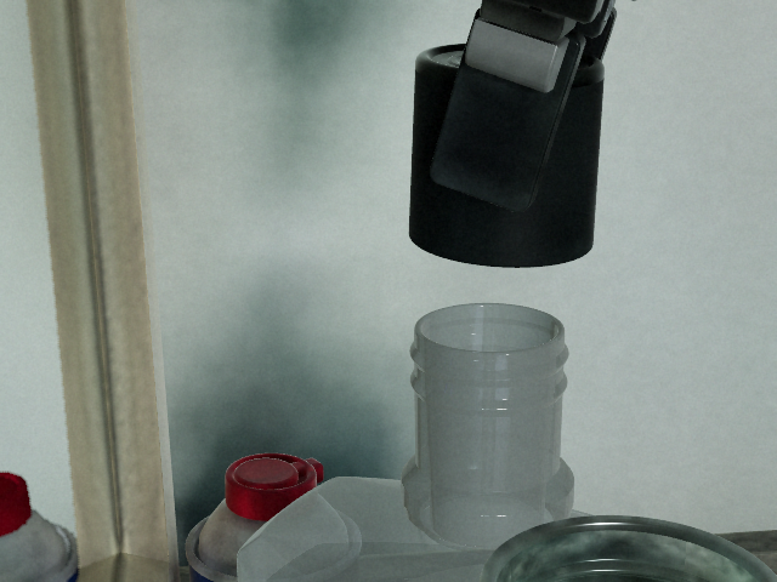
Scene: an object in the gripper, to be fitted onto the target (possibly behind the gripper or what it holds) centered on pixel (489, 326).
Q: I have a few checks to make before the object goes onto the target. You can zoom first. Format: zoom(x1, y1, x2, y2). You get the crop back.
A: zoom(270, 160, 570, 460)
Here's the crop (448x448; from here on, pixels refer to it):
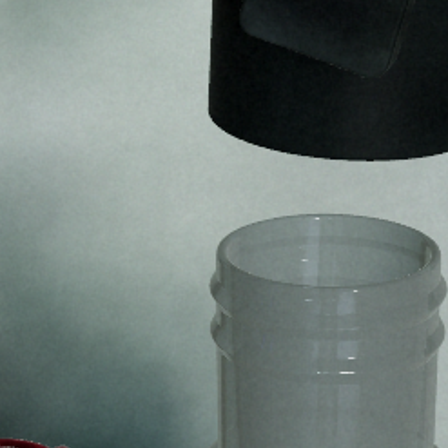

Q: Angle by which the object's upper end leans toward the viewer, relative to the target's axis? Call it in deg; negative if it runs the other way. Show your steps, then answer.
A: Leading end at x=344, y=118
10 mm back along its center line: x=348, y=54
If it were straight, that would be at x=345, y=53
The difference has a component of 0.2 px toward the viewer
At about 1.69 px/mm, that's 0.2 / 1.69 = 0.1 mm
Its upper end leans asin(0.1 / 10) = 1° that way, so its leading end points away from the viewer
Final answer: 1

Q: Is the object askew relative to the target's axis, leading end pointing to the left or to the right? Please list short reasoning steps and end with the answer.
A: Leading end at x=344, y=118
10 mm back along its center line: x=348, y=54
If it were straight, that would be at x=345, y=53
The difference has a component of 2.9 px to the right
At about 6.79 px/mm, that's 2.9 / 6.79 = 0.4 mm
Its upper end leans asin(0.4 / 10) = 2° that way, so its leading end points to the left
Final answer: left
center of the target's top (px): x=328, y=248
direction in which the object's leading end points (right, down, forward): [-0.03, 0.94, 0.33]
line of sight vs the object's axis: 73 degrees
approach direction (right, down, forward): [0.01, 0.95, 0.31]
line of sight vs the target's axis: 70 degrees
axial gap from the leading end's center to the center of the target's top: 21.0 mm
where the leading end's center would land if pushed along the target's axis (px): x=343, y=251
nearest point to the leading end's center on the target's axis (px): x=329, y=116
